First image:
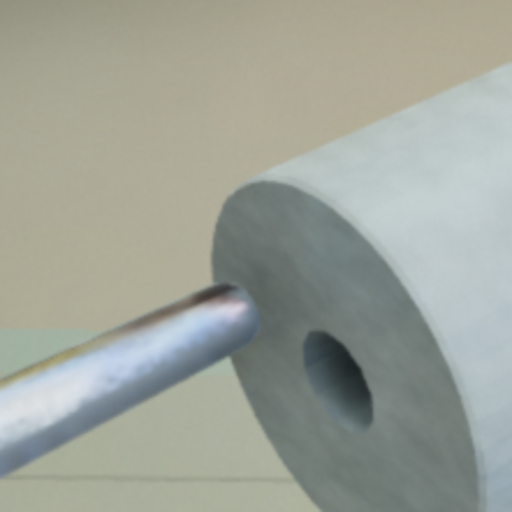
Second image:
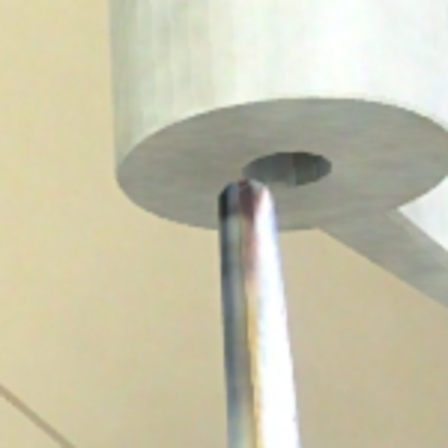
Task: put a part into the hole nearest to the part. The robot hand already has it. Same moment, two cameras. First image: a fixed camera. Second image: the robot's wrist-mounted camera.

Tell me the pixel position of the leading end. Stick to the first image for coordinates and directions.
[247, 306]

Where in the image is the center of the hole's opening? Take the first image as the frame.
[337, 382]

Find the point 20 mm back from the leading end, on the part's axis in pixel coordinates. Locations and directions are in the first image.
[73, 392]

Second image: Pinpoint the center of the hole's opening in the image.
[286, 170]

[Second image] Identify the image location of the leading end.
[243, 184]

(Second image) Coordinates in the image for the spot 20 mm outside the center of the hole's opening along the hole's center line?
[298, 316]

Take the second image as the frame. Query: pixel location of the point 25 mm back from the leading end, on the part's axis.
[258, 377]

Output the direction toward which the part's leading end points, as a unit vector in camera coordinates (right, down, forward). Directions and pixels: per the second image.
[-0.04, -0.92, 0.39]

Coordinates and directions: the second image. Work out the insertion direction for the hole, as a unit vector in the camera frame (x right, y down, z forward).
[-0.03, -0.92, 0.39]

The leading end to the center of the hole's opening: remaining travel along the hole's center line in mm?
6 mm

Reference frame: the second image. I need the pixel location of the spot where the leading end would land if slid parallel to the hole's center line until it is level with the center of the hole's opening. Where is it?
[240, 144]

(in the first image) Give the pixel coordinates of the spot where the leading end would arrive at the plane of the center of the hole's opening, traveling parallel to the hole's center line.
[293, 284]

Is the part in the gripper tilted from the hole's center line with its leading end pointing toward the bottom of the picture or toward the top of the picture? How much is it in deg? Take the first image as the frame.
0°

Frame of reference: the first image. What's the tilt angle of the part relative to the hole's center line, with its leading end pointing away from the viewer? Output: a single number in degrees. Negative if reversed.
0
